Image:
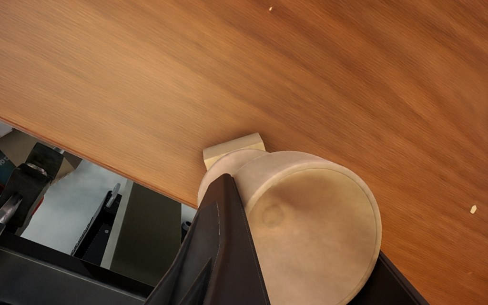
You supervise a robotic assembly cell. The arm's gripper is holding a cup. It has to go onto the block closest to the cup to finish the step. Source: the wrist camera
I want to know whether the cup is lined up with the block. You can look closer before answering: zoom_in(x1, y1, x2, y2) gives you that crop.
zoom_in(140, 55, 390, 305)
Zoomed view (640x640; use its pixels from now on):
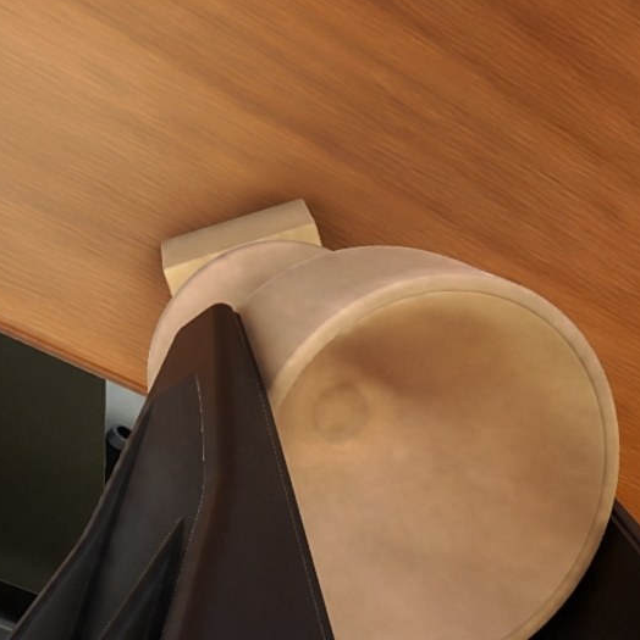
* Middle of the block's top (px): [260, 313]
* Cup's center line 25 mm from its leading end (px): [329, 406]
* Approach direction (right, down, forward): [-0.13, -0.36, 0.92]
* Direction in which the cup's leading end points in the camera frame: [-0.32, -0.12, 0.94]
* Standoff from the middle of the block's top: 25.5 mm
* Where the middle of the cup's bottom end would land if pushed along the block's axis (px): [252, 301]
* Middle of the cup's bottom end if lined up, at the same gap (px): [280, 379]
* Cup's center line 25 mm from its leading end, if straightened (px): [296, 448]
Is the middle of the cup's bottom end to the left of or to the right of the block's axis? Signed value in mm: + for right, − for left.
-0.7
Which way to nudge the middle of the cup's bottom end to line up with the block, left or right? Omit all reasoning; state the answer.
Right
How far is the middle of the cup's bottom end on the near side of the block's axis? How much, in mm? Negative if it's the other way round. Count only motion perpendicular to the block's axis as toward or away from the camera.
2.9
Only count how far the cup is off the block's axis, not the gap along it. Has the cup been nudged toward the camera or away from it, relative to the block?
Toward it
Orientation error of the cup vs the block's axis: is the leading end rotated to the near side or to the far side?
Far side
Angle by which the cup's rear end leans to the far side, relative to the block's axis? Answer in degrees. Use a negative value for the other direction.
-10
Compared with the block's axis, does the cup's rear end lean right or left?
Right
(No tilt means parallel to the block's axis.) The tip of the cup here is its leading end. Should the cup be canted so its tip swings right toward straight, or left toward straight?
Right
